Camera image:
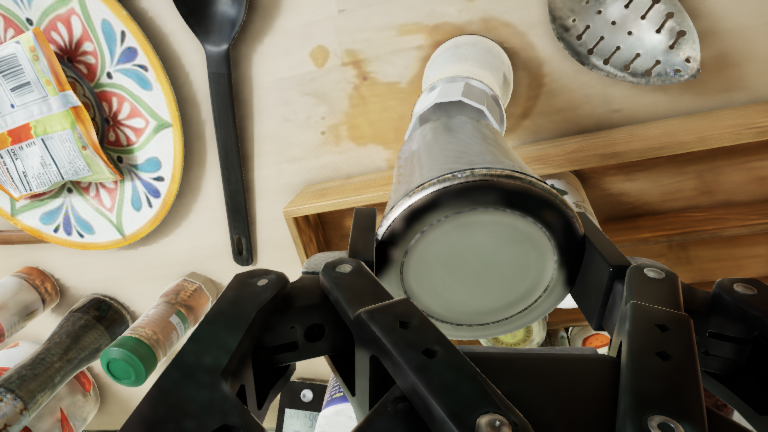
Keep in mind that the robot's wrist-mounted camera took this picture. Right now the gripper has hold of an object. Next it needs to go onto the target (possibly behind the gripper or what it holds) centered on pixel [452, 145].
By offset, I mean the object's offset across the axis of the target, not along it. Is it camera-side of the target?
No.

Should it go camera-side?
Yes.

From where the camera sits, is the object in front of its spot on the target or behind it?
behind

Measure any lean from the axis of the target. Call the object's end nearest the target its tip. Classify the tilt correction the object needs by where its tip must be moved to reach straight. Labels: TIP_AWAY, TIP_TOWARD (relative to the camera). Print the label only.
TIP_AWAY

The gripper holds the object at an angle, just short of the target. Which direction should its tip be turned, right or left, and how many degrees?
Right, 12.8 degrees

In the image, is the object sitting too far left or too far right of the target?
Right
